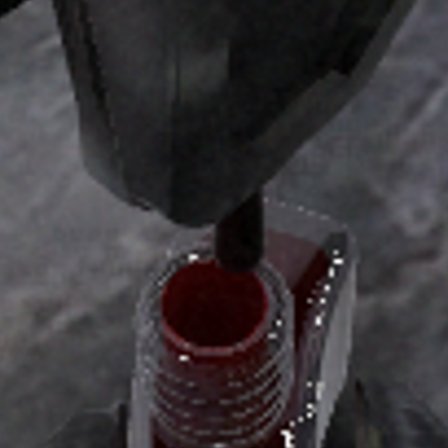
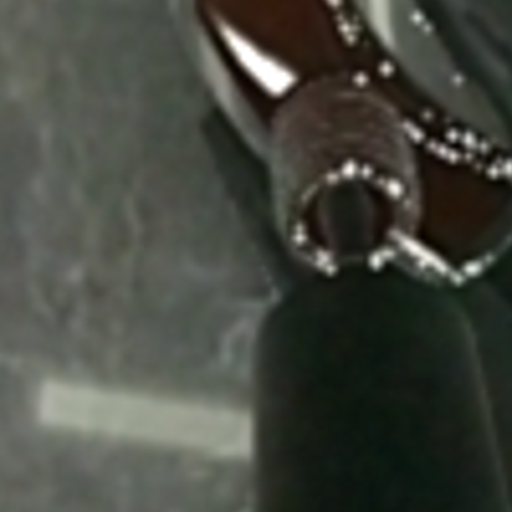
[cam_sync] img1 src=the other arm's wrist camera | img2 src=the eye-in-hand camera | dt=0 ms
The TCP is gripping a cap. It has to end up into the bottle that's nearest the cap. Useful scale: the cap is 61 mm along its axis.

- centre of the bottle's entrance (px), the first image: [213, 302]
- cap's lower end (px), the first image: [238, 257]
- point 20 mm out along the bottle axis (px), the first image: [195, 140]
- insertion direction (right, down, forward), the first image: [0.08, 0.60, 0.80]
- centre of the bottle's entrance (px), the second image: [348, 218]
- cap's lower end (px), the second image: [344, 197]
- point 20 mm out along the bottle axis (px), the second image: [355, 362]
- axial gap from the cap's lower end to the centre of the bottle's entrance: 1.9 mm
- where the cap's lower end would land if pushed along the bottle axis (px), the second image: [343, 185]
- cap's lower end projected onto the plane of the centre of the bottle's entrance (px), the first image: [239, 271]
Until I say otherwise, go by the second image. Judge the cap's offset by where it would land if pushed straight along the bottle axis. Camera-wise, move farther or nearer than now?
Farther
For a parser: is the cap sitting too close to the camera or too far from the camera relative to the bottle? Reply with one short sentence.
It is too close to the camera.
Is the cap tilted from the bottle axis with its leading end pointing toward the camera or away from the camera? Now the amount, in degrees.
away, 4.4 degrees
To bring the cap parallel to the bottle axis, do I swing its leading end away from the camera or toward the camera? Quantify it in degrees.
toward, 4.4 degrees
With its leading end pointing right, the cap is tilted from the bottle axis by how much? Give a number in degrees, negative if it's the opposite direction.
-1.5
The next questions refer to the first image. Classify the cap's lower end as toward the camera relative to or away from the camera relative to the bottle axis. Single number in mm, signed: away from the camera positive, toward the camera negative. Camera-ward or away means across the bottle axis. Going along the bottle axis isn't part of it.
2.5
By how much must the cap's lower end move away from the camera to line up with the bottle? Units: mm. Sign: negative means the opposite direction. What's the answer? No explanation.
-2.5
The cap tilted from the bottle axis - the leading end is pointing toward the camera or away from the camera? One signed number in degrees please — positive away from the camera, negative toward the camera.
-2.1
